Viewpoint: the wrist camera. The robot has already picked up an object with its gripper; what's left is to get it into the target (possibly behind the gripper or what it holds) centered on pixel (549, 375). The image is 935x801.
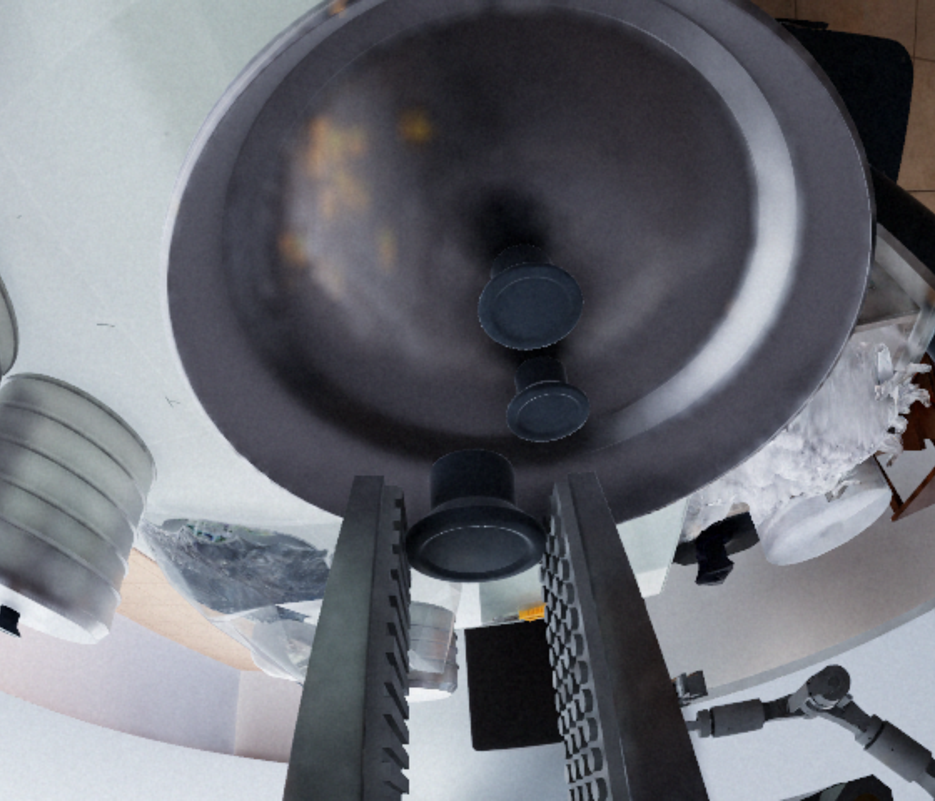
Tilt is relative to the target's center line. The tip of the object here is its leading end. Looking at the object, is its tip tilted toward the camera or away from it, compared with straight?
away
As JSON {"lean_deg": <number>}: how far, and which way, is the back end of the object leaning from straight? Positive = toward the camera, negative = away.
{"lean_deg": 3}
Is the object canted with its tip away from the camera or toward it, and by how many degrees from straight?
Tip away from the camera, 3°
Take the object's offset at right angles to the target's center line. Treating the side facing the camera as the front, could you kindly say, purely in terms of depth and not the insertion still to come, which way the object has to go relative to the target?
Toward the front
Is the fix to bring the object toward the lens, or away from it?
Toward the lens, 5.0 mm.
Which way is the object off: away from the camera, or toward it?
away
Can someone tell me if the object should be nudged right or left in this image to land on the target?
It should be nudged right.
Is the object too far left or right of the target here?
left
